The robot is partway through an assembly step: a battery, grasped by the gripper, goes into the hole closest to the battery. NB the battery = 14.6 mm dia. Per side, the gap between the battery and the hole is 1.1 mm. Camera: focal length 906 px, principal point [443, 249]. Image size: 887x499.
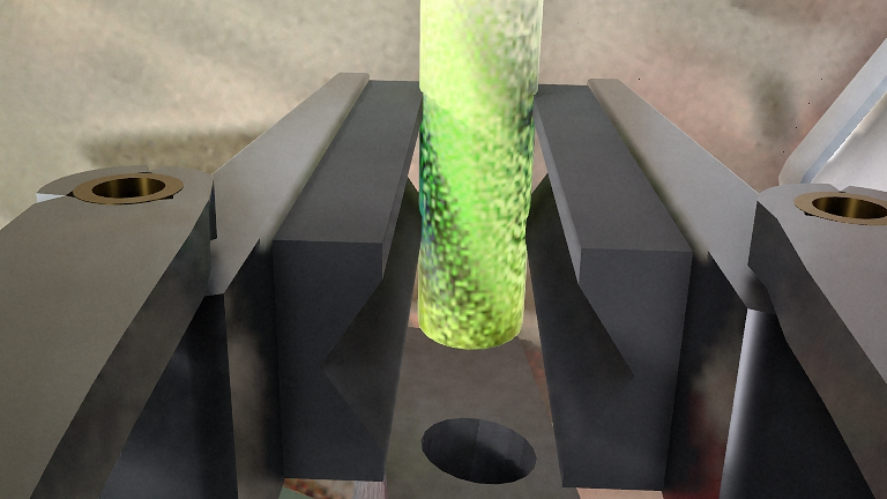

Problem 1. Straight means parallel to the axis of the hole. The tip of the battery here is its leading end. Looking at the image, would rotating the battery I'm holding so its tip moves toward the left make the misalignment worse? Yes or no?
No
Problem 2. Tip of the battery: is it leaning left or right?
Right.
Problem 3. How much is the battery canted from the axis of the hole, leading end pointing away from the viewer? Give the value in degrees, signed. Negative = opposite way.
+5
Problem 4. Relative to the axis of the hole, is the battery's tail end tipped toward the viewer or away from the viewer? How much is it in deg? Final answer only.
5° toward
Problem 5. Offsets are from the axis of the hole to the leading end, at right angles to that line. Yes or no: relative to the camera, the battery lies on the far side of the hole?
Yes
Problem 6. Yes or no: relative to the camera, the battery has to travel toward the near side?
Yes
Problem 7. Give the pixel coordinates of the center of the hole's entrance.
[478, 449]
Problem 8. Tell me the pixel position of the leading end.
[470, 325]
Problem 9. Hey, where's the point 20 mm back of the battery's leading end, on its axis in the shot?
[474, 192]
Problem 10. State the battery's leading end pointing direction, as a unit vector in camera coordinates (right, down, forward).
[-0.02, 0.91, 0.42]
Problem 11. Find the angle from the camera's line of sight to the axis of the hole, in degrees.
58
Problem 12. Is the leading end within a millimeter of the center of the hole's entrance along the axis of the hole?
no
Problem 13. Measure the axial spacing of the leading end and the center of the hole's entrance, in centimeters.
1.83
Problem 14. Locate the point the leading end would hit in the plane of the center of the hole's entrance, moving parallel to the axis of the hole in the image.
[451, 436]
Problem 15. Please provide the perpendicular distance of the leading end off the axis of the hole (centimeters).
0.48
